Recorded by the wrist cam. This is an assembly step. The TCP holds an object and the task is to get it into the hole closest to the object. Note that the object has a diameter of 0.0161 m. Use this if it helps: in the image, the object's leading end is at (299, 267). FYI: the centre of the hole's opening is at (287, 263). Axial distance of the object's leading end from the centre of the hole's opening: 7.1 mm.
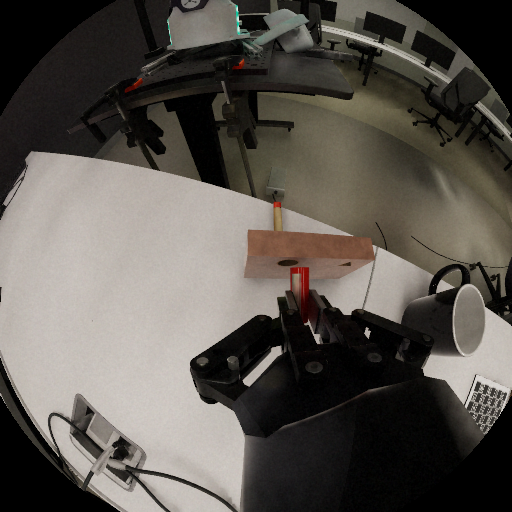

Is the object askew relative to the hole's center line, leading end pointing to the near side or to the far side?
Near side
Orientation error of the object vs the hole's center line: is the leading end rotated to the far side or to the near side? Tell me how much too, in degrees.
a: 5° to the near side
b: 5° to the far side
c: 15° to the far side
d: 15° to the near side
d
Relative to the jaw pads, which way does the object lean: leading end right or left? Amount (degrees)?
0°
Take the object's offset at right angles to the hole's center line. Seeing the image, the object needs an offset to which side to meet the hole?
The left
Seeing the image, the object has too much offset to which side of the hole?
The right
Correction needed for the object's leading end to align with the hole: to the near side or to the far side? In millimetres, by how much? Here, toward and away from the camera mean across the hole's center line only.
Unclear from this view: probably between 6 mm to the far side and 19 mm to the far side. A closer look or another angle would help.
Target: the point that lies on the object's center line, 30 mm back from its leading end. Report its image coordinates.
(299, 303)
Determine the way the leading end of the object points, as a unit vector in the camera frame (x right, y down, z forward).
[-0.01, -1.00, 0.08]
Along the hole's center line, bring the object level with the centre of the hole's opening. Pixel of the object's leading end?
(298, 259)
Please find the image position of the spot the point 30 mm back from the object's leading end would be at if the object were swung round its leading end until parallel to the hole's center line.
(301, 303)
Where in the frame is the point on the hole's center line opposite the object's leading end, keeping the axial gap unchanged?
(288, 270)
